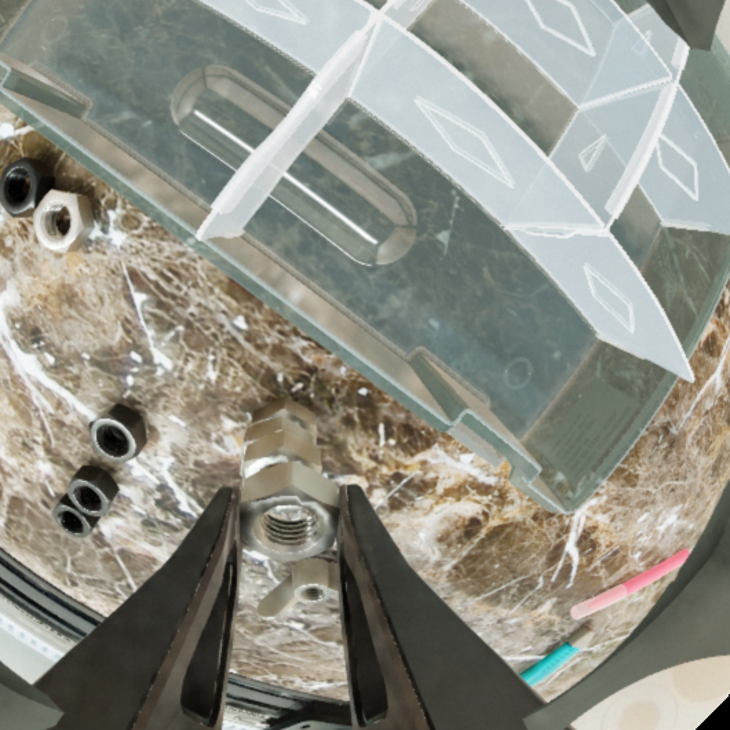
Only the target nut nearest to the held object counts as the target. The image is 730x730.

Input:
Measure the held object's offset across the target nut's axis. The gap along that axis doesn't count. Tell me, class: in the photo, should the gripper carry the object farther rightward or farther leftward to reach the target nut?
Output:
It should carry it farther leftward.
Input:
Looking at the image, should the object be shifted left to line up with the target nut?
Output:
Yes
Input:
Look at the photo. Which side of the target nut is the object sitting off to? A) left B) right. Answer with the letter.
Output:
B
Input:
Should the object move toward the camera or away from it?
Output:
away
